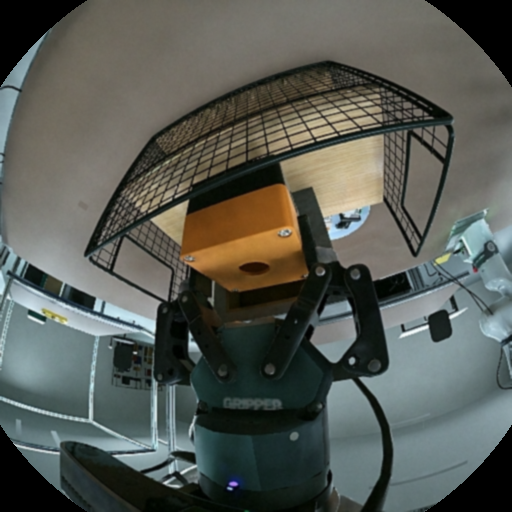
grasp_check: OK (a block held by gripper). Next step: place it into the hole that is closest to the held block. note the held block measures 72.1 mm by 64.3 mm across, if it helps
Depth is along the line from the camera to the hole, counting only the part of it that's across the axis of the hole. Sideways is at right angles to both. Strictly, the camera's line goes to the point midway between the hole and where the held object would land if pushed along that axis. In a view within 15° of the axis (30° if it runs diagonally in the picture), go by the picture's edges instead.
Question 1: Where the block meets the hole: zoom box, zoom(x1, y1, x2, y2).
zoom(160, 110, 390, 340)
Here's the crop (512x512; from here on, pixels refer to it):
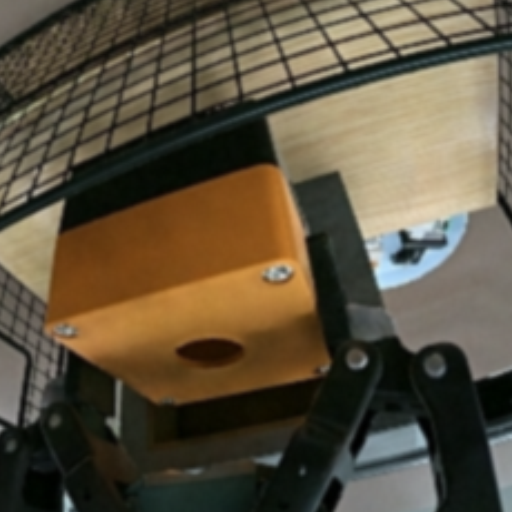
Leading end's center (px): (239, 317)
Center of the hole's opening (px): (237, 347)
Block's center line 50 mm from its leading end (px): (190, 249)
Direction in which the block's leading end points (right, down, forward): [0.36, 0.43, 0.83]
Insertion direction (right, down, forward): [0.39, 0.49, 0.78]
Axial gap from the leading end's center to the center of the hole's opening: 5.3 mm
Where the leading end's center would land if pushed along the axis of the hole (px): (244, 324)
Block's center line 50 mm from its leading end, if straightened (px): (186, 241)
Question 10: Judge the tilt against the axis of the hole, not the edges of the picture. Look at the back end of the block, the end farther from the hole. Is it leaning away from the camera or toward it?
Toward it
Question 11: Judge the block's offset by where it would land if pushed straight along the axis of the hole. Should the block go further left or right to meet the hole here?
left
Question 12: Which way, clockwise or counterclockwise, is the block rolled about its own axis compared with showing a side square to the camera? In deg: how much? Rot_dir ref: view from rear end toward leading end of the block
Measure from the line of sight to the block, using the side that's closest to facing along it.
Clockwise, 26°
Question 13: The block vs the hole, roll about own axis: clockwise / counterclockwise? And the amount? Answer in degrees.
Clockwise, 1°
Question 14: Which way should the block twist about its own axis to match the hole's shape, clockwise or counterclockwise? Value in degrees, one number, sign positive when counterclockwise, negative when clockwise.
+1
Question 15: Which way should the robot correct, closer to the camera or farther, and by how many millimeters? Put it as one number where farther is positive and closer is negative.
-7.4 mm
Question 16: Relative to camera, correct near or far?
Near
